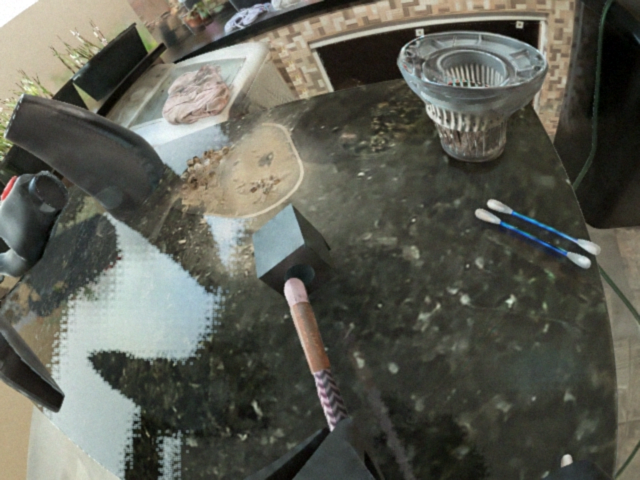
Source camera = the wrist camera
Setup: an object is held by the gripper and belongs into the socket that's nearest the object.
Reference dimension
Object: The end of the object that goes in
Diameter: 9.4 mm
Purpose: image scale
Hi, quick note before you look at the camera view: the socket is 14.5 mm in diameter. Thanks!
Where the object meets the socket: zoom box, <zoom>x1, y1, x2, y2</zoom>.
<zoom>240, 230, 360, 350</zoom>
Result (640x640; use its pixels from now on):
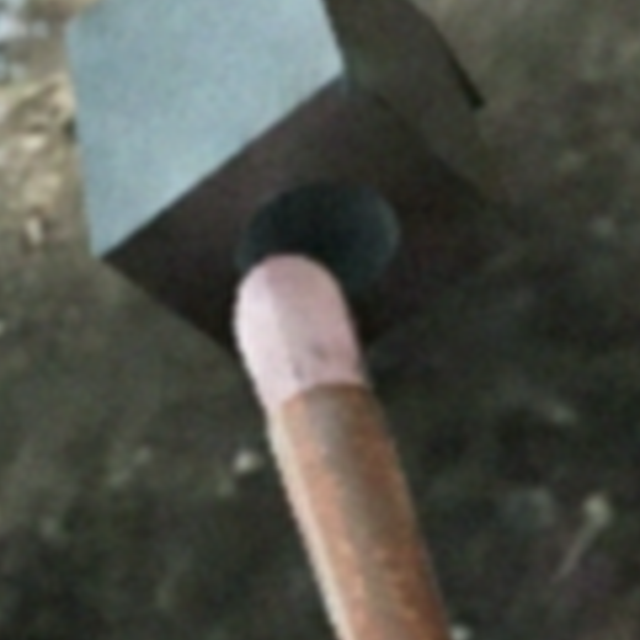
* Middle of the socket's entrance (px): x=318, y=246
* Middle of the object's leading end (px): x=276, y=264
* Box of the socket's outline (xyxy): [236, 182, 399, 306]
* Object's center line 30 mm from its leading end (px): x=372, y=565
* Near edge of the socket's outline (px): x=302, y=185
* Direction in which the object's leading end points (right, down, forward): [-0.30, -0.68, 0.67]
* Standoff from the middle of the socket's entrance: 0.4 cm
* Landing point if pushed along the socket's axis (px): x=269, y=237

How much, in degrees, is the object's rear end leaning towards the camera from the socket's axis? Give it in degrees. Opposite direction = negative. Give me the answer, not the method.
-10

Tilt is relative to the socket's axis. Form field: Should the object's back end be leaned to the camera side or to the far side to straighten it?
The back end should be leaned 10° to the camera side.

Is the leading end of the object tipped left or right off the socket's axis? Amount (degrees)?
Left, 2°

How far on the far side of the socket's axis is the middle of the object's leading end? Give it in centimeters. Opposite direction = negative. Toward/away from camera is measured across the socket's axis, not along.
-0.3

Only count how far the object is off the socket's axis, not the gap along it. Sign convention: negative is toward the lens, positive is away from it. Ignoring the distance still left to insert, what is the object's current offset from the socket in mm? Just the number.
-3
